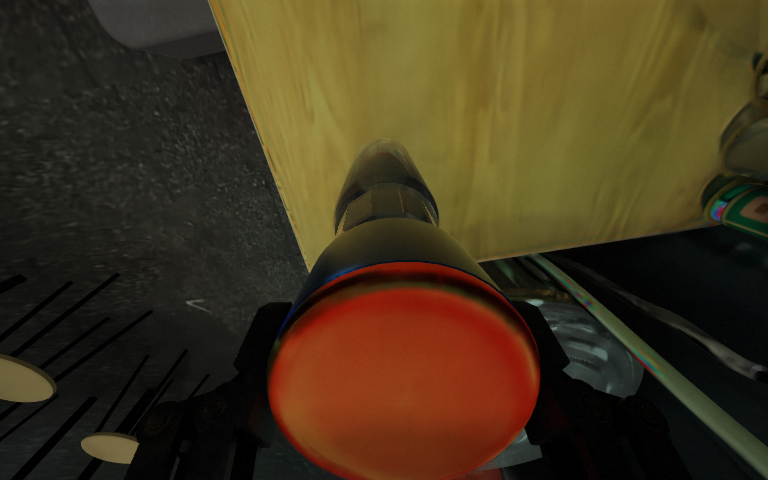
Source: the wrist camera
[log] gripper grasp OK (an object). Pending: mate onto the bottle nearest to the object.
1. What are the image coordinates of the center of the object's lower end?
(393, 299)

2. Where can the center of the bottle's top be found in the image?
(389, 264)

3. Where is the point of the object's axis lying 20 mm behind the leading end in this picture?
(397, 335)

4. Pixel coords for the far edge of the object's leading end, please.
(399, 367)

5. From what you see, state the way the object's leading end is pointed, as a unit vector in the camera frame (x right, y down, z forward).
[-0.02, -0.30, 0.95]

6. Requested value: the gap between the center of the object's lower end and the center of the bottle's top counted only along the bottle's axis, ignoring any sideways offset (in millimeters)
29.1

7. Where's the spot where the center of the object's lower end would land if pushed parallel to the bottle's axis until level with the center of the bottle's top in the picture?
(390, 256)

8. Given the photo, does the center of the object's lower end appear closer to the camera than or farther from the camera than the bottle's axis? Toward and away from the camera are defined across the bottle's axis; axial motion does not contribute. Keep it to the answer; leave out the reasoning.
Closer

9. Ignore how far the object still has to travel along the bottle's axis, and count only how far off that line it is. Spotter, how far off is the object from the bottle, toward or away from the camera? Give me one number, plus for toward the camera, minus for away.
+4.5 mm

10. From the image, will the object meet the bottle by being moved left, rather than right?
Yes

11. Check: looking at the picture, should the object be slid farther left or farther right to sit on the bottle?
Farther left

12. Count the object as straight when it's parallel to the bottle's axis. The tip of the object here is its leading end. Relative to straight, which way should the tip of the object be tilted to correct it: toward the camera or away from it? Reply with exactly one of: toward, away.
toward

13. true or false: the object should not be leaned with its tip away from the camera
true
